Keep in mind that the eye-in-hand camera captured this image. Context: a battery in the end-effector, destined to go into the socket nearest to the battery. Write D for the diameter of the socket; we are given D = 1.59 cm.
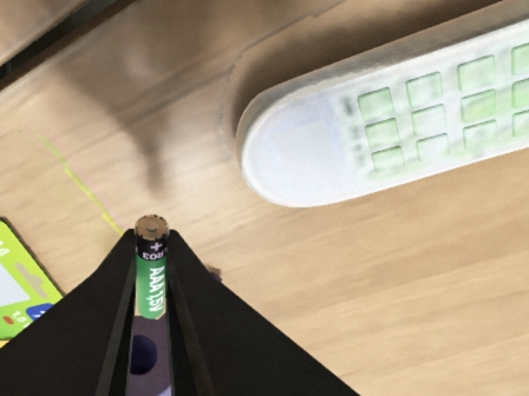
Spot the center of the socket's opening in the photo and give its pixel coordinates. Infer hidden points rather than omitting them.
x=138, y=354
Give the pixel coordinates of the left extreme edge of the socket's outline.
x=119, y=354
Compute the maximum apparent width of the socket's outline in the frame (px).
40
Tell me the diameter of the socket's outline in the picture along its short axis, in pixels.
38
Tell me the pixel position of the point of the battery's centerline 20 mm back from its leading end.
x=151, y=273
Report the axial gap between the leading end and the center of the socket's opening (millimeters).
35
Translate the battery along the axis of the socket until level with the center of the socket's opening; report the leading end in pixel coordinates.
x=149, y=355
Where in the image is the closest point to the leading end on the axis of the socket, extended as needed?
x=138, y=304
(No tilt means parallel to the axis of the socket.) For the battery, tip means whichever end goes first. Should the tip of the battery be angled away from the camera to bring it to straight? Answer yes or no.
no
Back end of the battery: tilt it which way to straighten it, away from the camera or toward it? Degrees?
Away from the camera, 4.0°
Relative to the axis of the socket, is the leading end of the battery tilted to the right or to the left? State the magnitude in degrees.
0.5° right
